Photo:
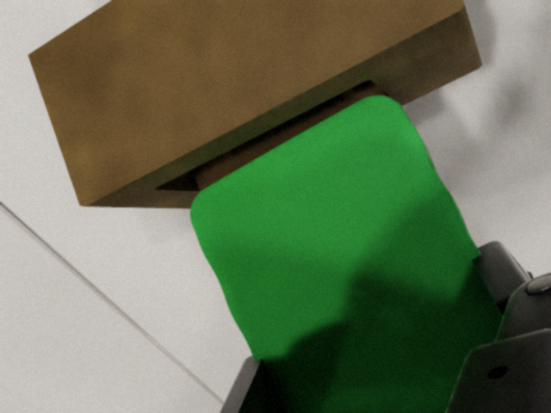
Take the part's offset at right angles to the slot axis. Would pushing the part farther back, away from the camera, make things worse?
Yes

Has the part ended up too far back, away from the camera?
Yes

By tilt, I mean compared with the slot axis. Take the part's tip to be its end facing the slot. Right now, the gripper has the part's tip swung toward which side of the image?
Left

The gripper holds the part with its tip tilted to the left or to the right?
The tip is tilted to the left.

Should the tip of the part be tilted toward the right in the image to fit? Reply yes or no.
yes

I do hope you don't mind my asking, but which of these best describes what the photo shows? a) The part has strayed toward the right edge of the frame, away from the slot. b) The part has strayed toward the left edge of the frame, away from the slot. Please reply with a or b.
a
